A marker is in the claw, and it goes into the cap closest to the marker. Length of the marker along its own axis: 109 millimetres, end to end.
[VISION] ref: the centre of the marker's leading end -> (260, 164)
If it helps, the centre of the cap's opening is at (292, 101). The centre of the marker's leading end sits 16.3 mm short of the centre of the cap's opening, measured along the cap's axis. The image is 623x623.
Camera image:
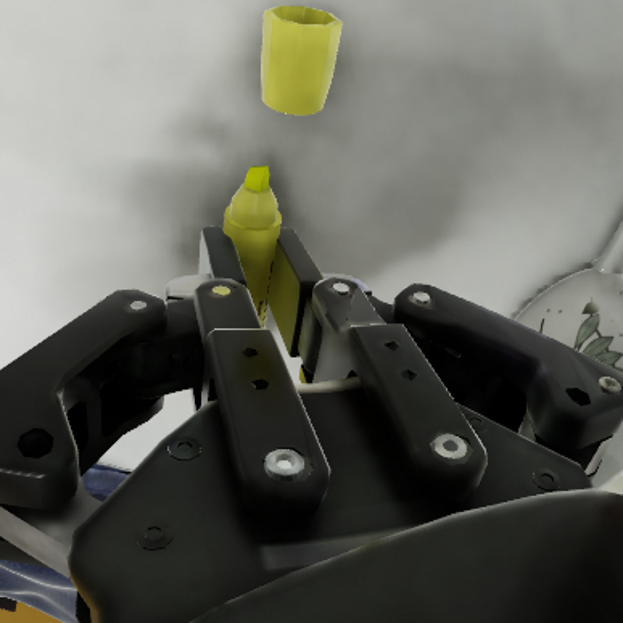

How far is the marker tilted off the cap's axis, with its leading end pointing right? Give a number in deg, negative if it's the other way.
-1
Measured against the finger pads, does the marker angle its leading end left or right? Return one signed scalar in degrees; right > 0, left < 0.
0
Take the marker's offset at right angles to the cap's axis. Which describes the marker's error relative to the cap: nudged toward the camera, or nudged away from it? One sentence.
It's nudged toward the camera.
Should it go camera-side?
No.
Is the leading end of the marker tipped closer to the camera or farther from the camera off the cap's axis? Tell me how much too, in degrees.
4° farther
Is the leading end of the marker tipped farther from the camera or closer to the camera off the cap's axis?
Farther
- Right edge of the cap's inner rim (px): (320, 105)
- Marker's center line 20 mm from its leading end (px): (253, 227)
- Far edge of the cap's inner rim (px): (293, 90)
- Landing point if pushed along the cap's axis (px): (267, 108)
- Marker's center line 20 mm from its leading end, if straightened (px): (252, 225)
